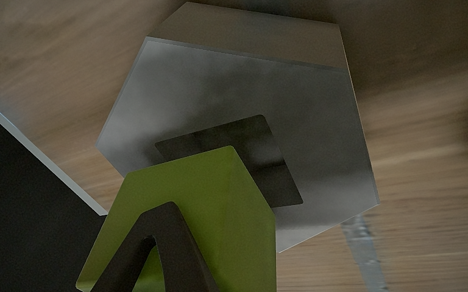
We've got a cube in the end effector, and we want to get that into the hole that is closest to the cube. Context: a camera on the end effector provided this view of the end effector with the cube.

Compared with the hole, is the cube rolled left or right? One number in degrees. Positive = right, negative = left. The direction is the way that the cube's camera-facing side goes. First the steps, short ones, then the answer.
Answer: Across its leading end, its midline runs from [159, 204] to [257, 183]
Matched to the hole, that would run from [159, 204] to [256, 182]
So it's rolled about 1° right
Final answer: 1
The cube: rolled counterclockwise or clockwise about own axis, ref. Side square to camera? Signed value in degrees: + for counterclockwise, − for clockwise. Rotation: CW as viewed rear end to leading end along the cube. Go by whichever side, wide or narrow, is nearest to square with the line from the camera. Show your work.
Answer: Across its leading end, its midline runs from [159, 204] to [257, 183]
Square to the camera, that would run from [149, 184] to [259, 204]
So it's rolled about 35° counterclockwise
Final answer: 35
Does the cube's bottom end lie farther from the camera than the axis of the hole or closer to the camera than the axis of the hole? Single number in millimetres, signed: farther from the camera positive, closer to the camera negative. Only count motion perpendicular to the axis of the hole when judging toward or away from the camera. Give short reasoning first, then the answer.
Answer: Leading end at [204, 194], hole at [230, 174]
Gap along the axis ≈ 7.4 mm
Pushed straight in, it lands at [208, 183]
Its miss has a component of 15.8 px farther from the camera
Scale that way ≈ 1.28 px/mm
Offset = 15.8 / 1.28 = 12.3 mm
Final answer: 12.3
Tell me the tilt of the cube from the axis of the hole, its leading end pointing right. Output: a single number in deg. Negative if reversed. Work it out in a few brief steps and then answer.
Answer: Leading end at [204, 194]
20 mm back along its center line: [198, 229]
If it were straight, that would be at [193, 227]
The difference has a component of 5.3 px right
At about 2.18 px/mm, that's 5.3 / 2.18 = 2.4 mm
Its rear end leans asin(2.4 / 20) = 7° that way, so its leading end points left
Final answer: -7
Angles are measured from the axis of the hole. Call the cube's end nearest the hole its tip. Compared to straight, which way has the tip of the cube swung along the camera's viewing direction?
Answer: Toward the camera
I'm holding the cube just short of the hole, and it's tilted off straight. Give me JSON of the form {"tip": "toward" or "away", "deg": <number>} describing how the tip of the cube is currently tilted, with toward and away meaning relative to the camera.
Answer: {"tip": "toward", "deg": 2}
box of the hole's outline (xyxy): [152, 113, 304, 215]
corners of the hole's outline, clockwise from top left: [152, 143], [262, 113], [304, 203], [208, 215]
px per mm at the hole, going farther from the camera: 1.4
